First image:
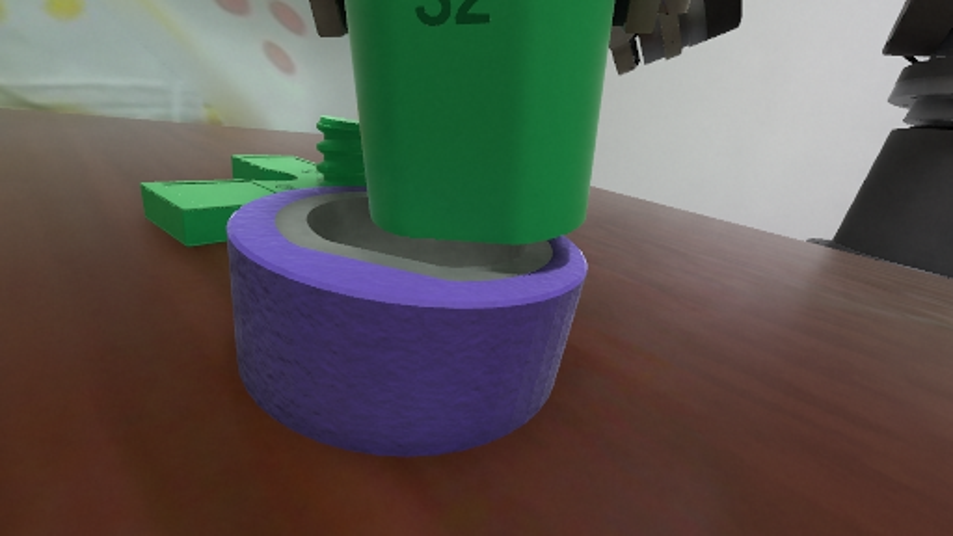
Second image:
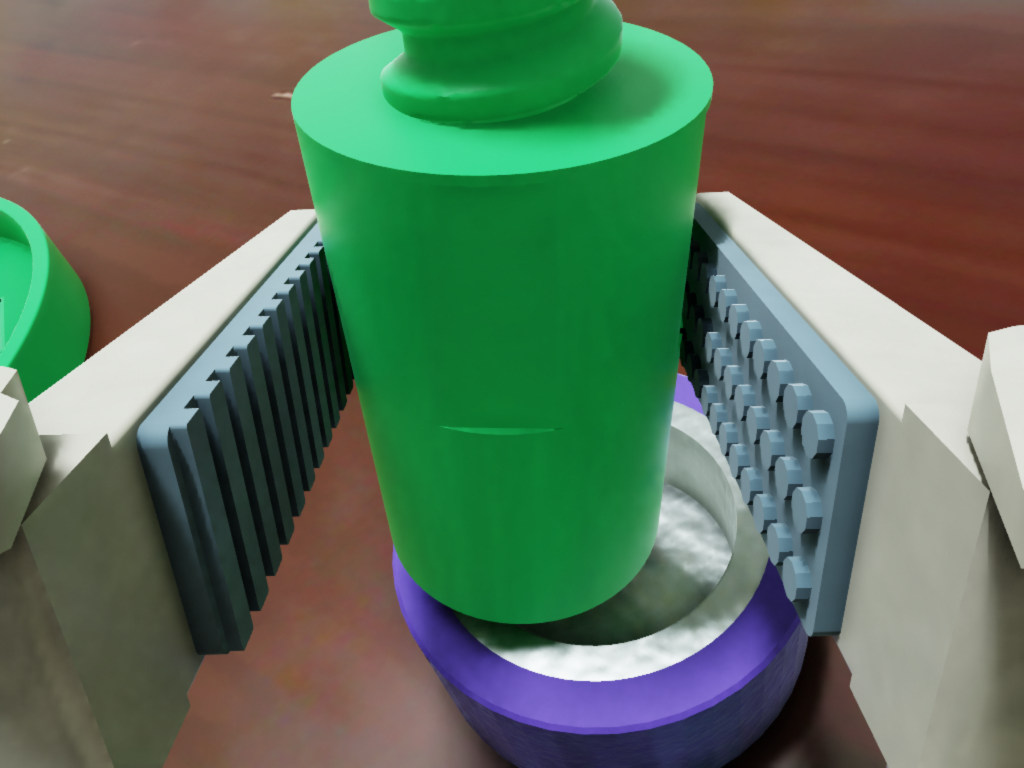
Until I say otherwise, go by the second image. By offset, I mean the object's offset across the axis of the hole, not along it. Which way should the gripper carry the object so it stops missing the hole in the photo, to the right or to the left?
It should carry it to the right.
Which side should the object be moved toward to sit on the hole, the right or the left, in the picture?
right
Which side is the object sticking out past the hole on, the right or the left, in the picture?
left
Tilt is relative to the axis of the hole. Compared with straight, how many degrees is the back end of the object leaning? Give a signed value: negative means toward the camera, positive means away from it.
+3°
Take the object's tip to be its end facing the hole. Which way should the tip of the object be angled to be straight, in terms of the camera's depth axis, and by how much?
Away from the camera, 3°
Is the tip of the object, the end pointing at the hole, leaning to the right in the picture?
No
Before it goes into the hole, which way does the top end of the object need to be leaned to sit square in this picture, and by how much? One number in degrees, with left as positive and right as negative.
9°
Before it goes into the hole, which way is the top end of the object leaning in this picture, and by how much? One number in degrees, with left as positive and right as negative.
-9°
